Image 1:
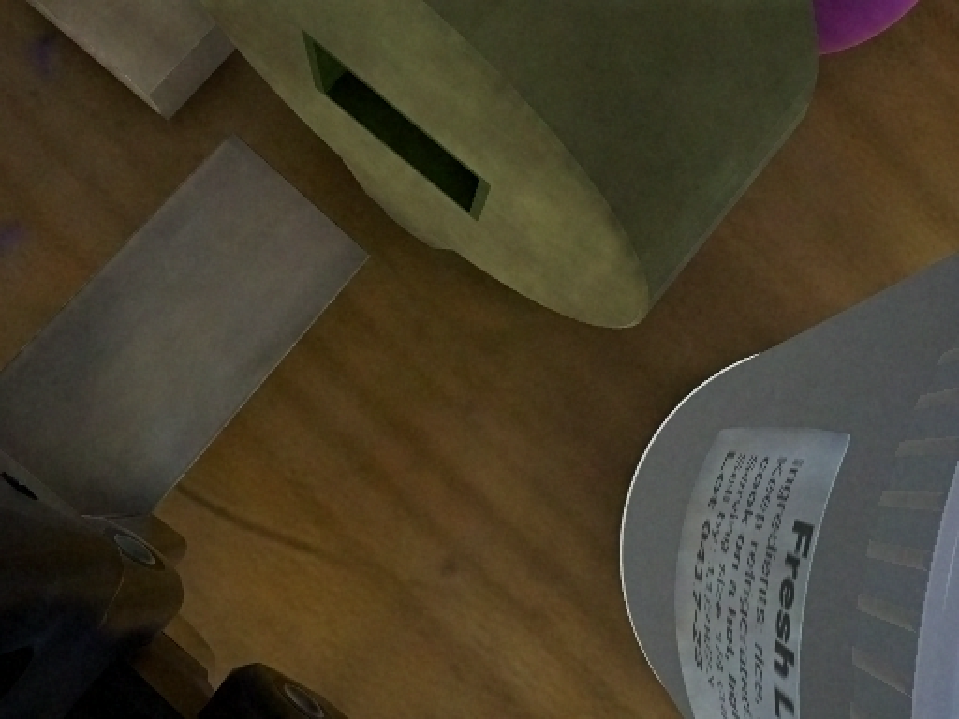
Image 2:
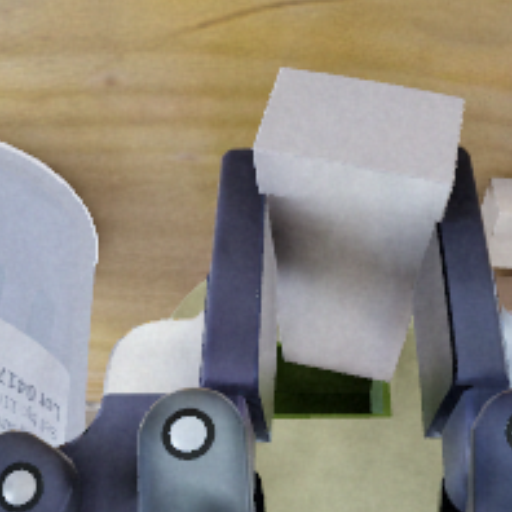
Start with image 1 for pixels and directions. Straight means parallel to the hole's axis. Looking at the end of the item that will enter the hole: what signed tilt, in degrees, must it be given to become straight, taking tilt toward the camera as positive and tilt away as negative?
11°
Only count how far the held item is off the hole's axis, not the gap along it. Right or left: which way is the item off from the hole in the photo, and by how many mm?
Left, 4.1 mm
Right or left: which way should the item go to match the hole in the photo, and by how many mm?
Right, 4.1 mm
